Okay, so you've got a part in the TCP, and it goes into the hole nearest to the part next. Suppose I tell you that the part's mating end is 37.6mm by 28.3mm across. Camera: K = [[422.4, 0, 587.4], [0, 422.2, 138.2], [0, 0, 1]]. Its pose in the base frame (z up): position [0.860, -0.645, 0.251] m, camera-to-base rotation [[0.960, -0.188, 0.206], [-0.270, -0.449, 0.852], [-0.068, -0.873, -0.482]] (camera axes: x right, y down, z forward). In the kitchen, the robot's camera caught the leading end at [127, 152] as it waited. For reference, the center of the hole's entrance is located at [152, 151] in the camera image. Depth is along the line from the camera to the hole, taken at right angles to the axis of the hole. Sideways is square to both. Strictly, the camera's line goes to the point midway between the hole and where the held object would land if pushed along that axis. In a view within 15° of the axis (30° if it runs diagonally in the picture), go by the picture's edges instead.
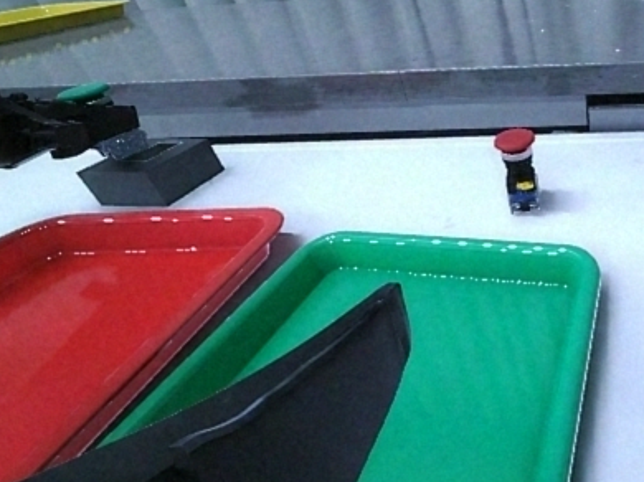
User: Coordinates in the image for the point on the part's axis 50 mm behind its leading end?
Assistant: [97, 110]
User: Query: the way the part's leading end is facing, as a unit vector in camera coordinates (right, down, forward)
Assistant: [0.06, 0.86, 0.50]
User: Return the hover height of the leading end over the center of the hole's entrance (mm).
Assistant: 6.7 mm
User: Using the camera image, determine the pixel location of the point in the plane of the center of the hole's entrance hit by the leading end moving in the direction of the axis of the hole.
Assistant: [130, 157]
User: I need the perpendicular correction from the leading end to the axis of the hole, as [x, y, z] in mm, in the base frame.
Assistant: [17.2, 6.5, 0.0]
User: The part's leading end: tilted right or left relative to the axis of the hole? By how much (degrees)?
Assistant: right, 1°
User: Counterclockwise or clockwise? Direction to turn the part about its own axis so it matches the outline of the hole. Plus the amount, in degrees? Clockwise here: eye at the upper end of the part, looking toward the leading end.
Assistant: counterclockwise, 13°
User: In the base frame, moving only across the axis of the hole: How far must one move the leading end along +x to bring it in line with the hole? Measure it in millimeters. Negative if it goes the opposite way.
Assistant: 17.2
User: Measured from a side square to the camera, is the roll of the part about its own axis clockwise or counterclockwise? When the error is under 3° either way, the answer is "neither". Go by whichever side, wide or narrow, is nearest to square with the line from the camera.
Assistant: counterclockwise
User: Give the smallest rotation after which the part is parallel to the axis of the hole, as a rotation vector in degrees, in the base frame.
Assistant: [-1, 0, 0]
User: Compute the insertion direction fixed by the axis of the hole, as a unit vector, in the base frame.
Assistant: [0.00, 0.00, -1.00]
